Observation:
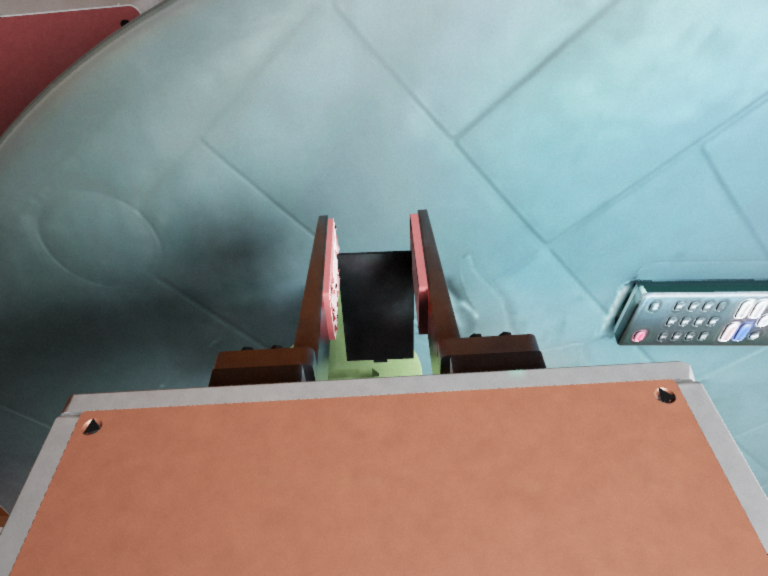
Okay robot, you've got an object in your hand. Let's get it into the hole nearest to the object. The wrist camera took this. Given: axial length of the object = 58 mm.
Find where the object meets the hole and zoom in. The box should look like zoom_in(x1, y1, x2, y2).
zoom_in(310, 160, 600, 450)
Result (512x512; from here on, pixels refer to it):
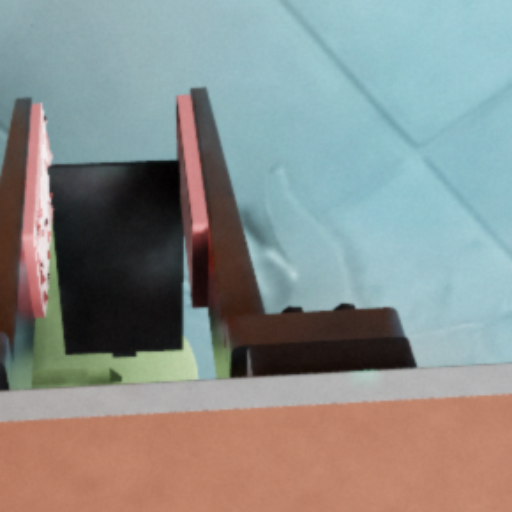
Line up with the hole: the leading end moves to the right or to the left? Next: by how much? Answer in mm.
left, 15.3 mm
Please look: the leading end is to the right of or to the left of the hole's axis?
right
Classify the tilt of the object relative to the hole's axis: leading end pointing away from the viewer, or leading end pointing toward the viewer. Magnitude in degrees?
toward, 3°
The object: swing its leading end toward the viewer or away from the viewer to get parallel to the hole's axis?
away
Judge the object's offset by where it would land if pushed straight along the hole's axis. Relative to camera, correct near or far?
Far
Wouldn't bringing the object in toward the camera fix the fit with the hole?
No
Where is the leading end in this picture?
[124, 355]
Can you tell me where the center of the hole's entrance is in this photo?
[67, 376]
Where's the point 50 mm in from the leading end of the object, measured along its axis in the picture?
[116, 189]
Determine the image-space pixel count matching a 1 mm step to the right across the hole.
3.6
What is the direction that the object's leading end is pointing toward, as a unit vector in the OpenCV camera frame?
[0.03, 0.79, 0.61]
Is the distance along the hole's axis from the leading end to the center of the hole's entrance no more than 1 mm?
no
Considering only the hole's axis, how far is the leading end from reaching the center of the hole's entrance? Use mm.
29.7 mm
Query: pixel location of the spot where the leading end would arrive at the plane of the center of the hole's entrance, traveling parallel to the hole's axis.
[128, 431]
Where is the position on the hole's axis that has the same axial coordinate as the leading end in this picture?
[59, 300]
